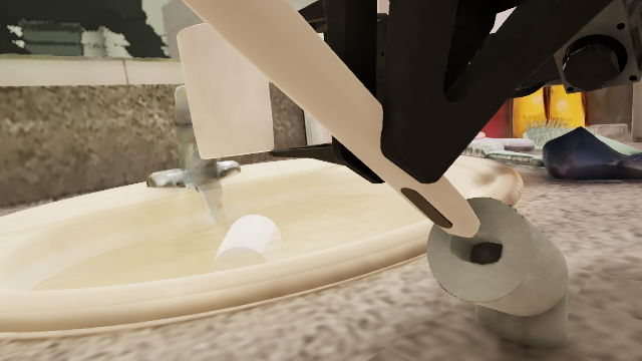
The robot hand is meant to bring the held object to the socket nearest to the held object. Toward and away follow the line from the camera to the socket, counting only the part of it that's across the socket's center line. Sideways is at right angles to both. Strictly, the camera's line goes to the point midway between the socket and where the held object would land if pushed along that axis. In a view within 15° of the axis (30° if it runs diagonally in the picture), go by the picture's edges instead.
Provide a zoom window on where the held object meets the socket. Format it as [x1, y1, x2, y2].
[420, 140, 570, 290]
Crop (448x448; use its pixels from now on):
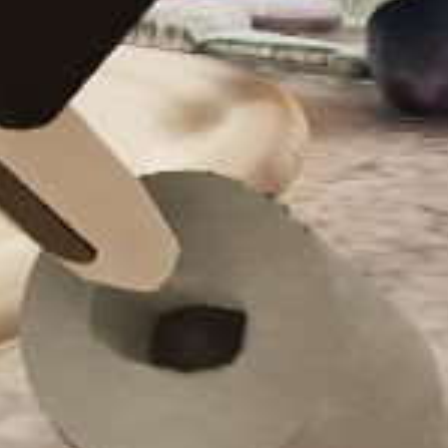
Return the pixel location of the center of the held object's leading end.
(142, 274)
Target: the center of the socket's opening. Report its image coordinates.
(164, 320)
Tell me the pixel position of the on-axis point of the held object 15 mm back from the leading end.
(48, 182)
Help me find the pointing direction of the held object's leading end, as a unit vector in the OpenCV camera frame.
[0.68, 0.54, 0.50]
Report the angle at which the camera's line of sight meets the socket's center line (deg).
24 degrees
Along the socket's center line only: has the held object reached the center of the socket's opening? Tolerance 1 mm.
no
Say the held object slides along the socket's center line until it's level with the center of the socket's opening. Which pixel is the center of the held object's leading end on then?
(174, 293)
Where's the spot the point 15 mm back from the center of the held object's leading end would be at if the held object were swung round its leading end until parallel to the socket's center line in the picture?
(62, 226)
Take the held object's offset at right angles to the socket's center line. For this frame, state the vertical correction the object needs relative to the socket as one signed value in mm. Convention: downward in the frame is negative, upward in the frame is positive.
-2.5 mm
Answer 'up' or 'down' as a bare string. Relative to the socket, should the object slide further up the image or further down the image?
down
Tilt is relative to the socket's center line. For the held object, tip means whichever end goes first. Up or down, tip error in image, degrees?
Down 9°
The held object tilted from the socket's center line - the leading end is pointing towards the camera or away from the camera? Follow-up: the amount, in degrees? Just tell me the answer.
towards, 13 degrees
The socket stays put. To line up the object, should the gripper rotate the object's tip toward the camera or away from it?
Rotate the tip 13° away from the camera.
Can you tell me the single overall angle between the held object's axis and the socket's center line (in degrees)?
16 degrees
